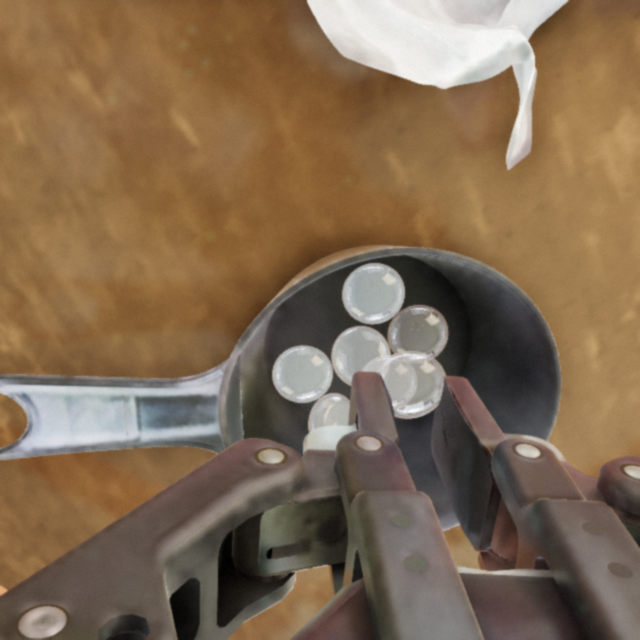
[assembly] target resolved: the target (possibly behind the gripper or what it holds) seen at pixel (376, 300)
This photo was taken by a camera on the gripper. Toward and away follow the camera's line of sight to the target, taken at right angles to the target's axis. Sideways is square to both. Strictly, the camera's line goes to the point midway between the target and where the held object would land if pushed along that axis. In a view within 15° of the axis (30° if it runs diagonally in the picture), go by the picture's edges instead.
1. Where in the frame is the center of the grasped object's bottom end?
(406, 377)
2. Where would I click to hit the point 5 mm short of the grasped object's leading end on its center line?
(409, 388)
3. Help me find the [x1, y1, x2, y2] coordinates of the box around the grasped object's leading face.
[371, 347, 441, 405]
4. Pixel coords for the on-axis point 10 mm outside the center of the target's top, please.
(382, 311)
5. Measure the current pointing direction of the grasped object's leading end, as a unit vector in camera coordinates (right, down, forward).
[-0.01, -0.51, 0.86]
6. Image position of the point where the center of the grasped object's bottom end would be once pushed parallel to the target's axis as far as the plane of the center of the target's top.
(383, 329)
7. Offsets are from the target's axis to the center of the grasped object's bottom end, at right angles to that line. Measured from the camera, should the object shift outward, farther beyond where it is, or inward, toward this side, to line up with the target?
Inward
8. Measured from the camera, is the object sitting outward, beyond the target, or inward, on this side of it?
Outward
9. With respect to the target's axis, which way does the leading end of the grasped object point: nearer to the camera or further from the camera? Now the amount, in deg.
6° nearer
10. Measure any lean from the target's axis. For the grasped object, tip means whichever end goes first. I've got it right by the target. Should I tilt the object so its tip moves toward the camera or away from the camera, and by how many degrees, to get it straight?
Tip away from the camera, 6°
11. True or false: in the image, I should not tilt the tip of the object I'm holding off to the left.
False
